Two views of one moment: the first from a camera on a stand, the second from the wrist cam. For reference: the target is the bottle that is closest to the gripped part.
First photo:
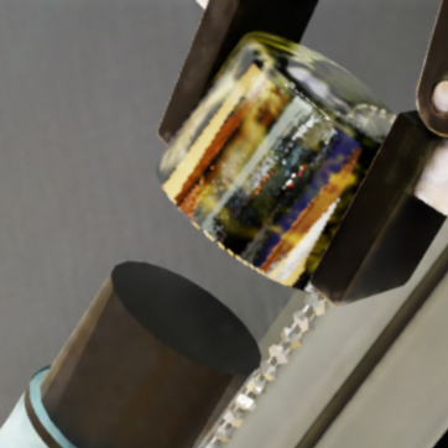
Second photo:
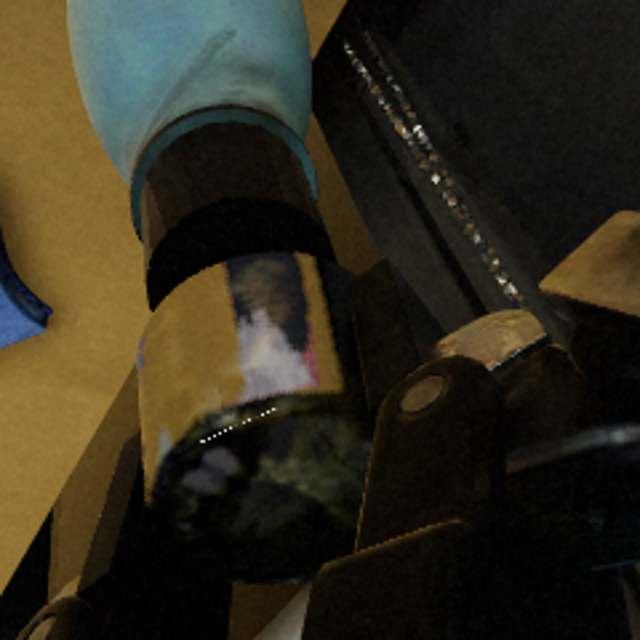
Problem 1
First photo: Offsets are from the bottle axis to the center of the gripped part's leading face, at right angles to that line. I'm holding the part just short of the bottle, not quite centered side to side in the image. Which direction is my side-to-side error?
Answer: Leftward.
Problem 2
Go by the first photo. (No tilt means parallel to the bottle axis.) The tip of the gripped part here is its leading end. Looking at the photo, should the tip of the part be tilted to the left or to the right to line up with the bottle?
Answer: To the right.
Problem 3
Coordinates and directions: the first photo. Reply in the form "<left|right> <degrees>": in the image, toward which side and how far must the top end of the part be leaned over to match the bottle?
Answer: left 3
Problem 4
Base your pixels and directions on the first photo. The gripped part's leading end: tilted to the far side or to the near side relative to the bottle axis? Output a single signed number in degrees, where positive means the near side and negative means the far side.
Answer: 1
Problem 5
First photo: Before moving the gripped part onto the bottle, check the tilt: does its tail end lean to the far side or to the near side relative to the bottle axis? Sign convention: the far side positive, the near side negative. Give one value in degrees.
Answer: 1
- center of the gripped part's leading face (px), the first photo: (241, 225)
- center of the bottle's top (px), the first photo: (187, 315)
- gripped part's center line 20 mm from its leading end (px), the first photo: (307, 138)
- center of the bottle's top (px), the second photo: (242, 284)
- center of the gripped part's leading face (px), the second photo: (263, 355)
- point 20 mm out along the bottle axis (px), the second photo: (258, 356)
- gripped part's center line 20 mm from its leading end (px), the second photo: (284, 453)
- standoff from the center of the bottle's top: 20.9 mm
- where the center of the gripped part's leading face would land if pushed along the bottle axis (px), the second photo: (245, 280)
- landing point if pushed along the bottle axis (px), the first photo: (184, 312)
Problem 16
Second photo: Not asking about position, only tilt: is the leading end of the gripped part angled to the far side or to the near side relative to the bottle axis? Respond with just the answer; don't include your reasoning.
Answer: near side
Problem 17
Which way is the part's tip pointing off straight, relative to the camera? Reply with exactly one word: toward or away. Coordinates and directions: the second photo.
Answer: toward
